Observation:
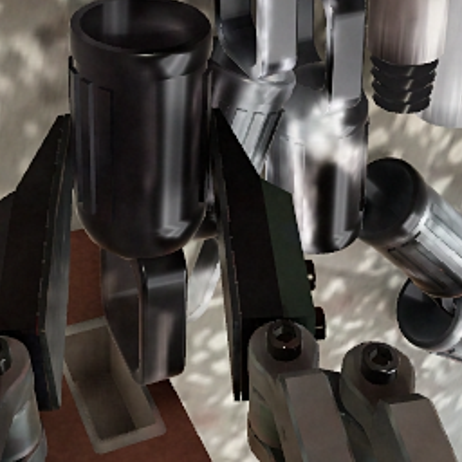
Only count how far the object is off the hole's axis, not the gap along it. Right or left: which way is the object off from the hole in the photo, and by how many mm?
Right, 8.3 mm
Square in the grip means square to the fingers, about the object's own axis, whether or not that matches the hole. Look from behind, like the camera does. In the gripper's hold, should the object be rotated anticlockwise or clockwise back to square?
It should be rotated clockwise by 21.4 degrees.
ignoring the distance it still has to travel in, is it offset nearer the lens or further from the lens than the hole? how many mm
further from the lens, 3.3 mm
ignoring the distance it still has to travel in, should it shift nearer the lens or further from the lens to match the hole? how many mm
nearer the lens, 3.3 mm
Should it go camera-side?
Yes.
